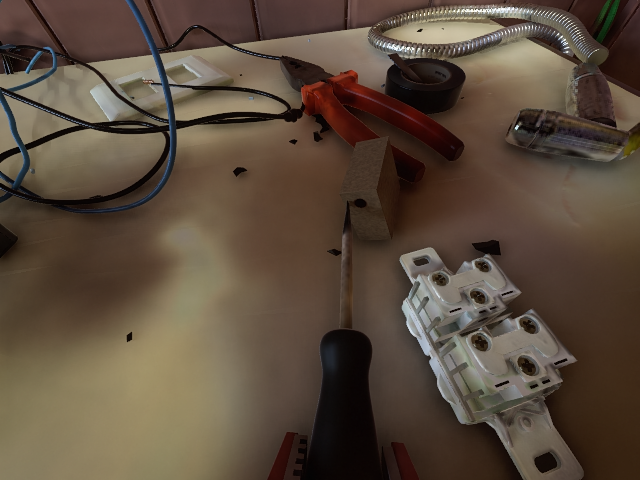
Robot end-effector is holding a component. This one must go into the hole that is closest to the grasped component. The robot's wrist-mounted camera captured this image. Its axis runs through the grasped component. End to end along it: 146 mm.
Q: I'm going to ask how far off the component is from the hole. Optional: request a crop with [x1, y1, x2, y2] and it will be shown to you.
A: [300, 180, 400, 280]
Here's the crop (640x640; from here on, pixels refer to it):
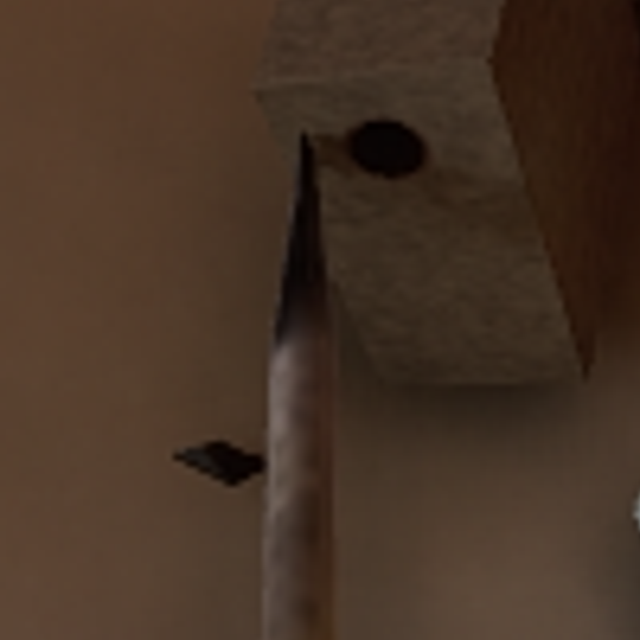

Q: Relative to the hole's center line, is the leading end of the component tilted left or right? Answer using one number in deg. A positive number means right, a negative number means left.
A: -12

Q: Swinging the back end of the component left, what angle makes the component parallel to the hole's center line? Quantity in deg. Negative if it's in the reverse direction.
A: 12

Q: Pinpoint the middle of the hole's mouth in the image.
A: [387, 149]

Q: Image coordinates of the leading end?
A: [308, 148]

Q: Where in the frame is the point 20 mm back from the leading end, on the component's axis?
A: [304, 359]

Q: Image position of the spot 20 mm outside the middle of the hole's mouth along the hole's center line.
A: [333, 352]

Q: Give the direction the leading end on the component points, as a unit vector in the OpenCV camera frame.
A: [0.07, -0.81, 0.58]

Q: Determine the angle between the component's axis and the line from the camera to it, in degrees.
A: 47 degrees

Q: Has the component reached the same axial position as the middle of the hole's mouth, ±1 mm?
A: yes

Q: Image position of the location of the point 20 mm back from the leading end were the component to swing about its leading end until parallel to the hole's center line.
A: [247, 349]

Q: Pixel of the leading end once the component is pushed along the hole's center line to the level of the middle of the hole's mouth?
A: [310, 141]

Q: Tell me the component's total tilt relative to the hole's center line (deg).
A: 12 degrees
